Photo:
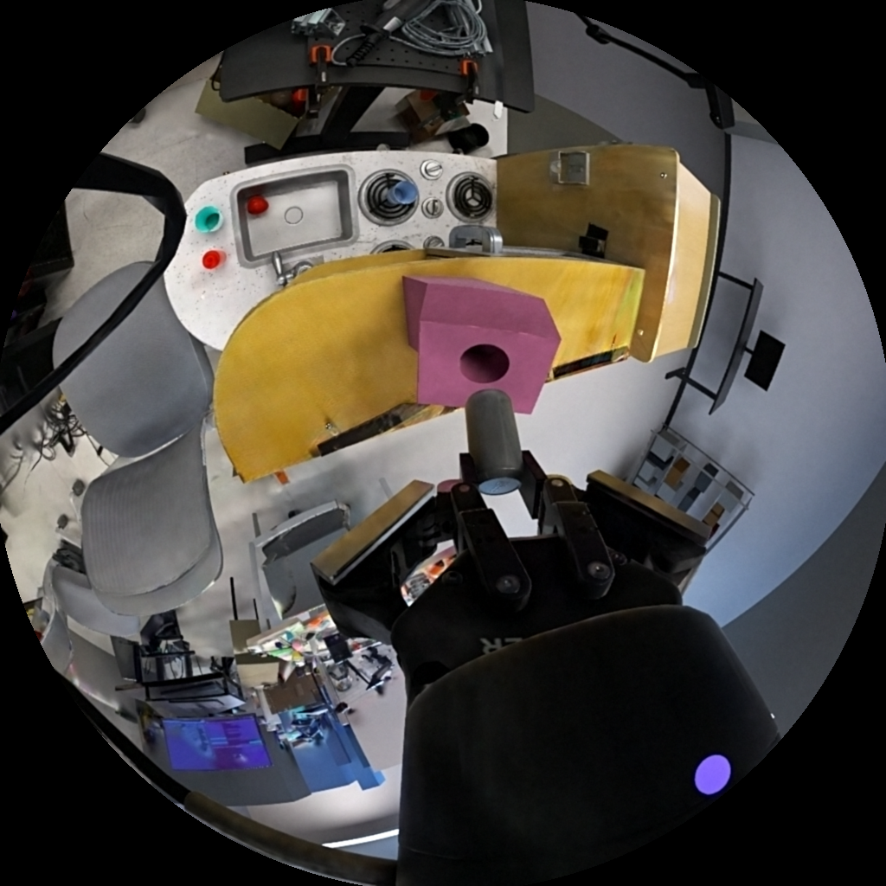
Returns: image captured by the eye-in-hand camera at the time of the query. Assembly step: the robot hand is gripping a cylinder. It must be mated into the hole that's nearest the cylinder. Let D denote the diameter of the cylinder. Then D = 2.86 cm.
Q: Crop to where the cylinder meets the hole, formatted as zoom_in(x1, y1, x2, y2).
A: zoom_in(390, 260, 610, 480)
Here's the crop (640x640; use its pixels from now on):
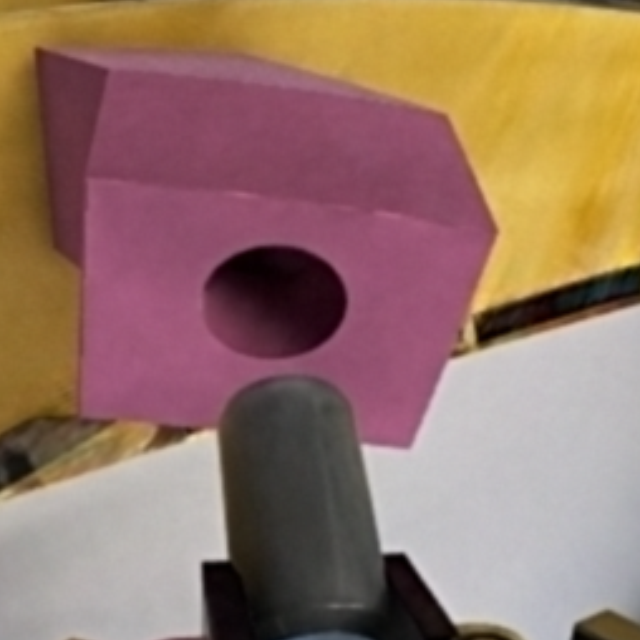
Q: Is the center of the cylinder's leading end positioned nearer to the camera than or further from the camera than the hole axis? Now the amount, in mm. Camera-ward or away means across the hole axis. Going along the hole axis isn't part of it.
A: Further, 8 mm
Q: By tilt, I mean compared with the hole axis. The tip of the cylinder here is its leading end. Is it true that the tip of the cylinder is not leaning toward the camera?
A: No
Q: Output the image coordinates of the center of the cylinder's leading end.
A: (284, 416)
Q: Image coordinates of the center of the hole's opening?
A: (273, 305)
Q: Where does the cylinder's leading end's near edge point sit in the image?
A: (282, 372)
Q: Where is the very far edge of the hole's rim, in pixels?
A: (277, 359)
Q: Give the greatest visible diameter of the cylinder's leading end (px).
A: 135 px
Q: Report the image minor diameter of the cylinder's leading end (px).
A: 83 px
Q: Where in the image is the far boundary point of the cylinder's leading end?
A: (286, 456)
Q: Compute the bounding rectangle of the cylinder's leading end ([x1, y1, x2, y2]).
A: [217, 372, 351, 456]
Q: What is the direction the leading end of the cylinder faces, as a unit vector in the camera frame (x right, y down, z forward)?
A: [-0.03, -0.85, 0.52]
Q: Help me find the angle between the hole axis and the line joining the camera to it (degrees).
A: 38.5 degrees
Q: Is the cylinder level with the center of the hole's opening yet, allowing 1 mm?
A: No
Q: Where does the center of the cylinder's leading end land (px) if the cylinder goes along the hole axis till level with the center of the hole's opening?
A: (278, 331)
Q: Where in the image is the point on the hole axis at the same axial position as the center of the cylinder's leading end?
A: (279, 389)
